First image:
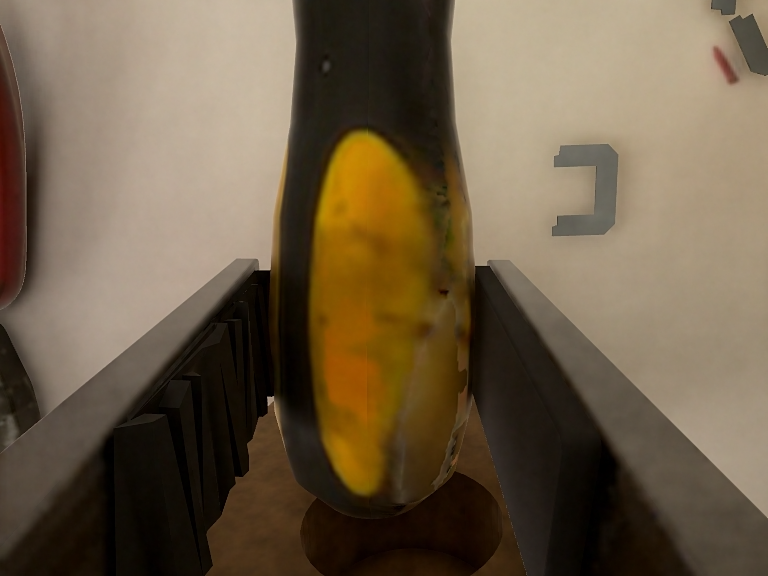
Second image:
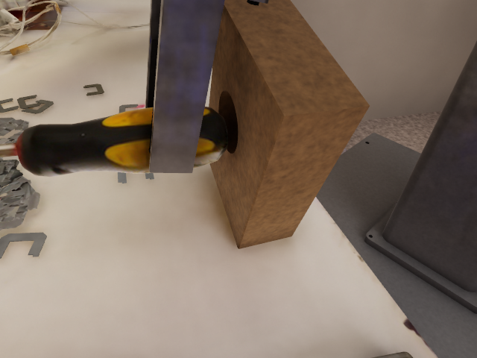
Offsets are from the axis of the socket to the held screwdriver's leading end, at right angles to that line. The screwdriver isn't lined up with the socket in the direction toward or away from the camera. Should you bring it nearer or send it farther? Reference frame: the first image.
Nearer

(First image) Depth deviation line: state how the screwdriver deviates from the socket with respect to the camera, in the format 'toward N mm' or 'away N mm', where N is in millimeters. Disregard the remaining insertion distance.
away 3.9 mm

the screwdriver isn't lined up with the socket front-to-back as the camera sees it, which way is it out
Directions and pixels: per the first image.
back, away from the camera

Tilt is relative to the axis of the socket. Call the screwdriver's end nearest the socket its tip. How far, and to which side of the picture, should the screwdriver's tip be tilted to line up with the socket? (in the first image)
5° to the right

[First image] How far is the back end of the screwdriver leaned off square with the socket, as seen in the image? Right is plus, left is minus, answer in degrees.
5°

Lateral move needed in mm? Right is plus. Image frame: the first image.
4.7 mm

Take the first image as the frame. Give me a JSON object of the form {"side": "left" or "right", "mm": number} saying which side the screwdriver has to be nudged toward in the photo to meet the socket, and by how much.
{"side": "right", "mm": 4.7}
